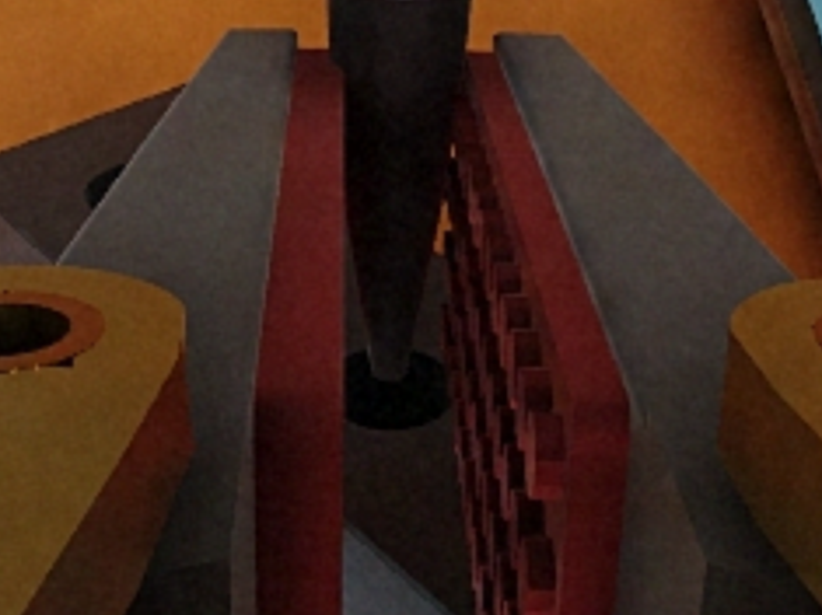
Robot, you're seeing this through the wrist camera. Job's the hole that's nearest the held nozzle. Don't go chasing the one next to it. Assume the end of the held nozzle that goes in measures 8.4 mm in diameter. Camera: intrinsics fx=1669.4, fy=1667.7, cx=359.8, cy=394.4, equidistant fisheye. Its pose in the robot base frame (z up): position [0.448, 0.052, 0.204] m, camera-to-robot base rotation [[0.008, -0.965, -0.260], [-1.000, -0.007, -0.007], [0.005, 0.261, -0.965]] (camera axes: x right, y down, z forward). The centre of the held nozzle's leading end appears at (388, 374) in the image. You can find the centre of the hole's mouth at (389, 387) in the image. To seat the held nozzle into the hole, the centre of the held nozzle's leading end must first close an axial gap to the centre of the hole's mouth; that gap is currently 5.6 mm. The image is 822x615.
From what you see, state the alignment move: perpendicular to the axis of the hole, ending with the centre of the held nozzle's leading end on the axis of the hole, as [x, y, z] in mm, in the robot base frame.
[2.3, -0.2, -5.0]
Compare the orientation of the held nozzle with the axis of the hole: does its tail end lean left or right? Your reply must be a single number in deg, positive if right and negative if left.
0
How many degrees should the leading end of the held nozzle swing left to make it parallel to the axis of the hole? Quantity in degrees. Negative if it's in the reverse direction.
0
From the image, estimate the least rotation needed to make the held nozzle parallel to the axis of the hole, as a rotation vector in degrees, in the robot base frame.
[0, -1, 0]
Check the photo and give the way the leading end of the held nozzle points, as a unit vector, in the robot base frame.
[-0.92, 0.00, -0.39]
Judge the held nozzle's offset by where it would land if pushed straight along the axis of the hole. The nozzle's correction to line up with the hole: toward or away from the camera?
Away
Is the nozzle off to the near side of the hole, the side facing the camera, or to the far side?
near
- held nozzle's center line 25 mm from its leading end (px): (397, 55)
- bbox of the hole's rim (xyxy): [322, 346, 455, 430]
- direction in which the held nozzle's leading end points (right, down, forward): [-0.01, 0.79, 0.62]
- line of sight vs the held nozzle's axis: 53 degrees
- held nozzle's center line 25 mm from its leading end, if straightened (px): (396, 58)
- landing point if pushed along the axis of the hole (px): (387, 435)
